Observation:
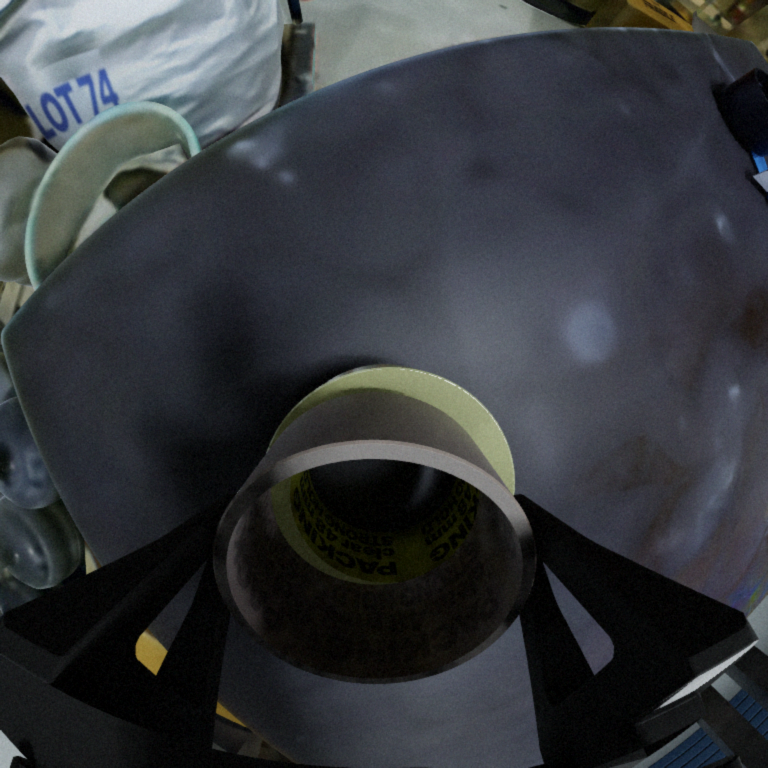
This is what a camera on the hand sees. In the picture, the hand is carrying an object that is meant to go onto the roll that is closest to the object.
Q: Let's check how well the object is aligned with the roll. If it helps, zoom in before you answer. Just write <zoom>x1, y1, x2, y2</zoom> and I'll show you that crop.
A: <zoom>170, 160, 630, 620</zoom>
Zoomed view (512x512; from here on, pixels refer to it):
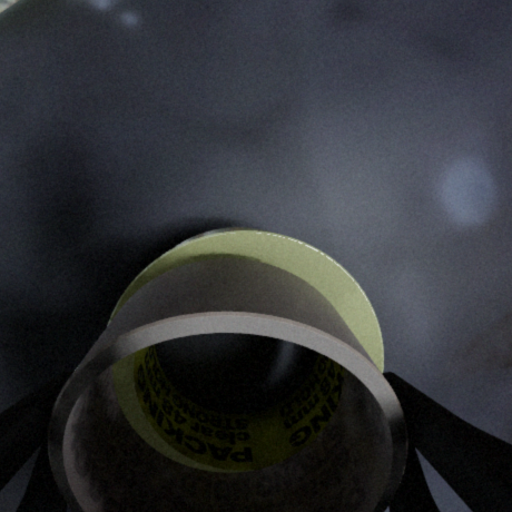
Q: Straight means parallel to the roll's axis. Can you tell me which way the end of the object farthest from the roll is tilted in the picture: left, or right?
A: Left
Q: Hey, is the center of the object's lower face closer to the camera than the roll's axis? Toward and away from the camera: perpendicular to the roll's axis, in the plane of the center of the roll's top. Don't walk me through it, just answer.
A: yes
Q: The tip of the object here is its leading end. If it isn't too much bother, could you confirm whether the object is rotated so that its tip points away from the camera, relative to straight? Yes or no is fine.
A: No
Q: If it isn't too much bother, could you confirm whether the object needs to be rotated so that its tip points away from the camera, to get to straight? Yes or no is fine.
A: Yes
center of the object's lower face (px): (228, 384)
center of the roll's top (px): (245, 378)
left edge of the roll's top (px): (102, 390)
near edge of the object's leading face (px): (212, 258)
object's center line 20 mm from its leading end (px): (228, 418)
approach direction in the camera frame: [-0.05, -0.07, 1.00]
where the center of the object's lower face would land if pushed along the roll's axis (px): (227, 377)
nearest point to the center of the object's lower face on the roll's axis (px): (246, 385)
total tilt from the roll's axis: 7°
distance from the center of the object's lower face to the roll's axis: 5.9 mm
